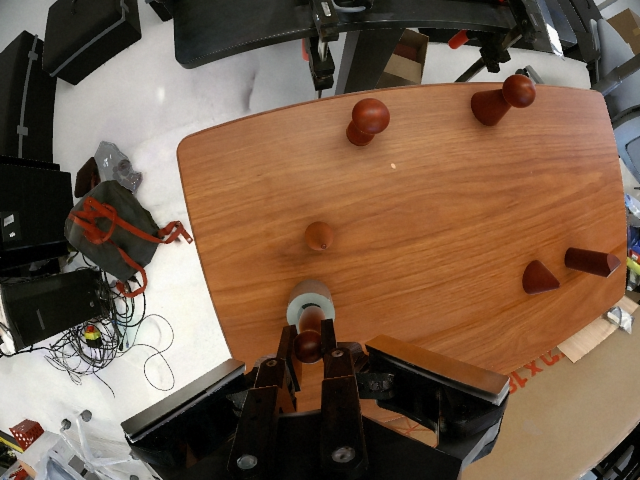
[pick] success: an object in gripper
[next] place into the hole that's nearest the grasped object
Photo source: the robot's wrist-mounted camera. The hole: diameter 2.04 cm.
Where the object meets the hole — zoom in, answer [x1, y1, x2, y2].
[250, 260, 360, 370]
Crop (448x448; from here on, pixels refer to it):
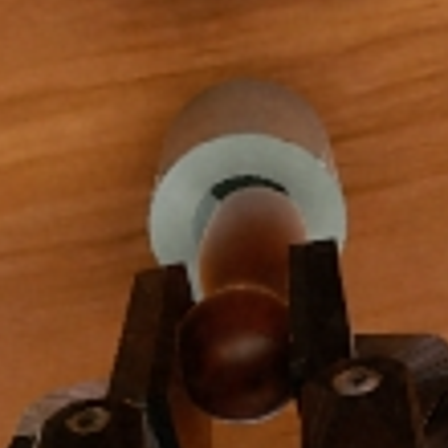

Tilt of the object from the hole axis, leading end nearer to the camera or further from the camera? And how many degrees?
6 degrees further

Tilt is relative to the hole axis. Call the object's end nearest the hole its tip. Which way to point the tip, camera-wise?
Toward the camera.

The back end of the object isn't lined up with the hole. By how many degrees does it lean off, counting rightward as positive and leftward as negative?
-2°

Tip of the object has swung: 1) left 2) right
2

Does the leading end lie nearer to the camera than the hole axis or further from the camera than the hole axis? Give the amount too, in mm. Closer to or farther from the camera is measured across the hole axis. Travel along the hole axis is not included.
0.0 mm
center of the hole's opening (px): (247, 227)
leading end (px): (257, 232)
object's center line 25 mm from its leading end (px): (252, 271)
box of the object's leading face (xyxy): [208, 185, 306, 278]
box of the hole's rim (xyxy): [192, 175, 302, 277]
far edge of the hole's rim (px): (249, 278)
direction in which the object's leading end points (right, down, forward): [0.01, 0.01, 1.00]
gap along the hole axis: 2.7 mm
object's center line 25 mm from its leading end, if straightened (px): (259, 287)
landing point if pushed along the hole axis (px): (257, 227)
